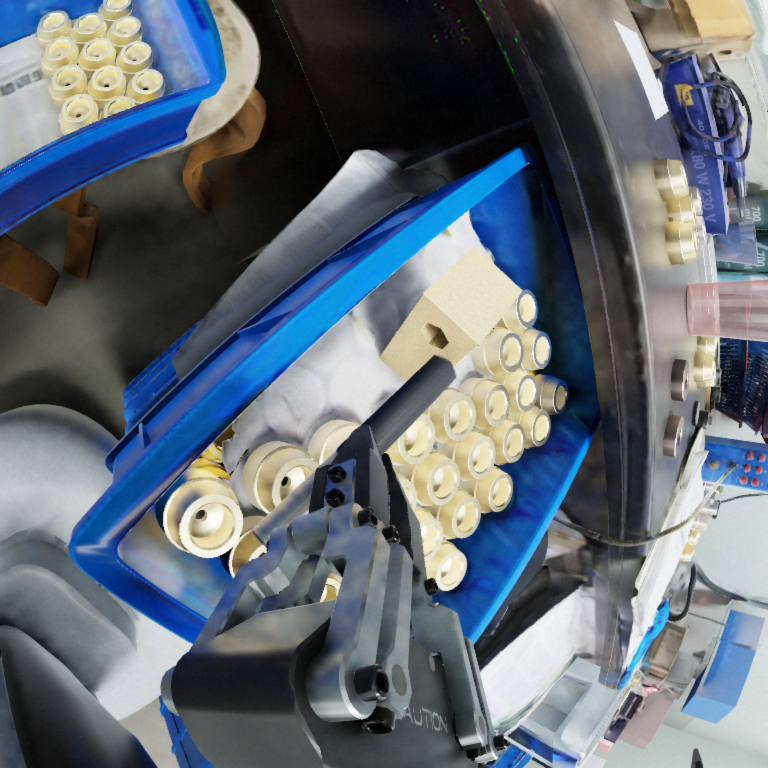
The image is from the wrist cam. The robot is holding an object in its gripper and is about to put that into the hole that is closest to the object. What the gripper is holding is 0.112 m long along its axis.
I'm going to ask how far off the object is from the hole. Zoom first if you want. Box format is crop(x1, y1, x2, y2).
crop(360, 270, 570, 480)
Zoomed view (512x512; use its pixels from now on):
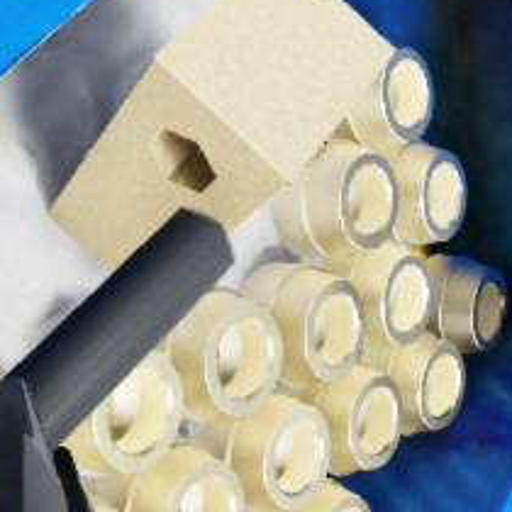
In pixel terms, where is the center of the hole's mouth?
[181, 161]
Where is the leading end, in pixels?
[205, 235]
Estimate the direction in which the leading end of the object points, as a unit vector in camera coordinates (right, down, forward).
[0.66, -0.62, 0.42]
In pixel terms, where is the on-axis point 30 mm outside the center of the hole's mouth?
[95, 254]
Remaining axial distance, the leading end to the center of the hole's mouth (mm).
16 mm
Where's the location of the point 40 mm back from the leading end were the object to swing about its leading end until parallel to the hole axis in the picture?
[79, 383]
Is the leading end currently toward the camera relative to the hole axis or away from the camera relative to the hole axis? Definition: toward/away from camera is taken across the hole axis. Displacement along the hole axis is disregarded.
Toward
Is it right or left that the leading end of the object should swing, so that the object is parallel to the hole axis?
Left
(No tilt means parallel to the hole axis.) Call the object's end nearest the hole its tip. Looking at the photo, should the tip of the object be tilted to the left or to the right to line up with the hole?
To the left.
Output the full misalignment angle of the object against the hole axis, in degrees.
3.7°
